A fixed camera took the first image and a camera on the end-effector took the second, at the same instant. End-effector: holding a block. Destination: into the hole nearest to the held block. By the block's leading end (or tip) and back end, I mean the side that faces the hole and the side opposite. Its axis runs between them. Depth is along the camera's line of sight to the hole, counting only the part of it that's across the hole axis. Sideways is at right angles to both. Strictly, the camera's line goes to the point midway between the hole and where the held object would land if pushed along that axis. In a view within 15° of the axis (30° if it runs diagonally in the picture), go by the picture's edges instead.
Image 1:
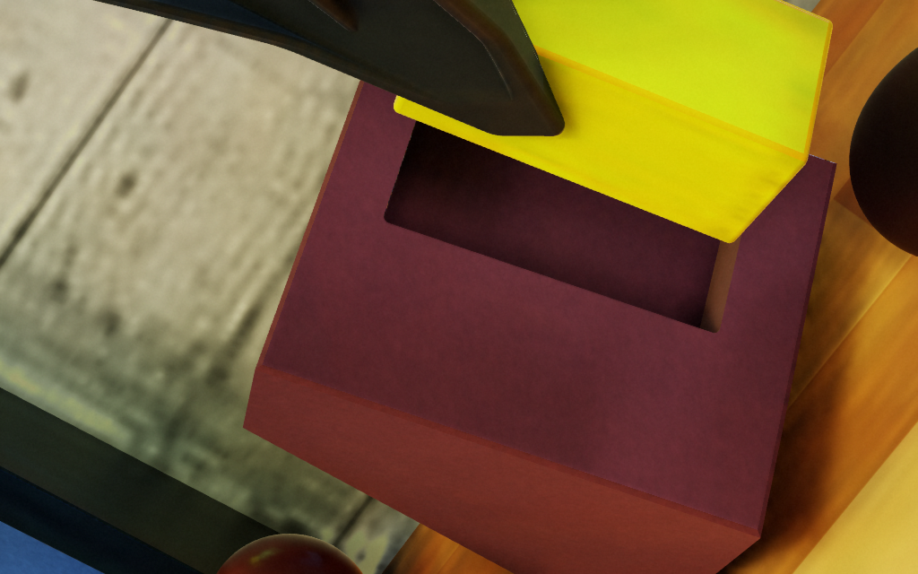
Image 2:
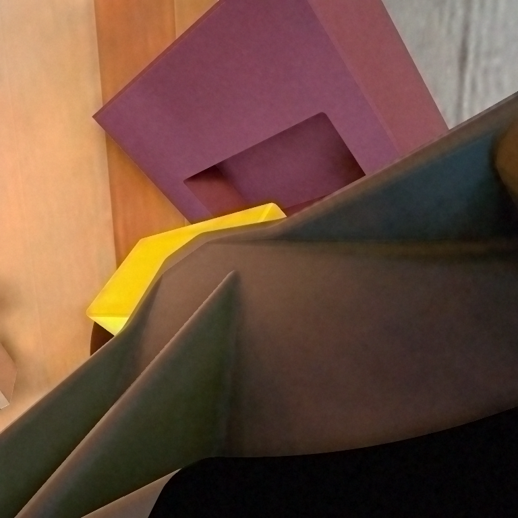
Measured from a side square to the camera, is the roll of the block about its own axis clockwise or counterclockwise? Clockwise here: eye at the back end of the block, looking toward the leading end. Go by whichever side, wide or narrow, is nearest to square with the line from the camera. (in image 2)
clockwise
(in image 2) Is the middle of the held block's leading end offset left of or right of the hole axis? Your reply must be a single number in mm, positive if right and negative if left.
0
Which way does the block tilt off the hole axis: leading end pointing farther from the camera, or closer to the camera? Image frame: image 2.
closer
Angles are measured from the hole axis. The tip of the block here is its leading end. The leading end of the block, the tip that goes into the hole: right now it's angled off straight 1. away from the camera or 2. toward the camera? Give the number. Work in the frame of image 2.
2
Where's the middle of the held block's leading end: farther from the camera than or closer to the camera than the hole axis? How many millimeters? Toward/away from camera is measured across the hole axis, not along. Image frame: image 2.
7 mm closer
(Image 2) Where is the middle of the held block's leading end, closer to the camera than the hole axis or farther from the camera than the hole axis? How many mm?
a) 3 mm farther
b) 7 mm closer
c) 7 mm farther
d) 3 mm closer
b
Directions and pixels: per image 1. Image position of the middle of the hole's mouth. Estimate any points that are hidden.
(572,201)
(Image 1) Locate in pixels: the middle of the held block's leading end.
(582,112)
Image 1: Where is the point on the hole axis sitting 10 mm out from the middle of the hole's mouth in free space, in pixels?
(586,175)
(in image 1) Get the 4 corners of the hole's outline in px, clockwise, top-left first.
(432,72), (753,182), (718,334), (381,220)
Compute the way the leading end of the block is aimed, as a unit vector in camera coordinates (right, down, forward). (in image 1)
[-0.28, 0.43, 0.86]
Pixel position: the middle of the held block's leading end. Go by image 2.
(231,258)
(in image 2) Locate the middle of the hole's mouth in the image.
(272,192)
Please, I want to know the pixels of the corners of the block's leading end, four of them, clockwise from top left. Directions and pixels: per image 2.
(140,236), (274,198), (351,286), (205,294)
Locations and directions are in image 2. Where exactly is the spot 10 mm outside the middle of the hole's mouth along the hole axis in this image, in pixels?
(259,213)
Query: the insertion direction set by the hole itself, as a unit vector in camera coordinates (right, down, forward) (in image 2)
[0.43, -0.71, 0.55]
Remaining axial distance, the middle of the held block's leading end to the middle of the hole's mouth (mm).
33 mm
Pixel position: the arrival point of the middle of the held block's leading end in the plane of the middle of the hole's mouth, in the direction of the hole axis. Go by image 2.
(282,180)
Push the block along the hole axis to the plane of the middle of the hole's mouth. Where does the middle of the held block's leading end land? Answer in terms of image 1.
(537,202)
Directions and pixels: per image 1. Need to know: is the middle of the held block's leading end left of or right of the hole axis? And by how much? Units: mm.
6 mm left
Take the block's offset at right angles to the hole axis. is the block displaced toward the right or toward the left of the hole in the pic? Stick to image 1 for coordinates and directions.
toward the left
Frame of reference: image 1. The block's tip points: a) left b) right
a
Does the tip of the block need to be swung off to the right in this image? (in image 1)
Yes.
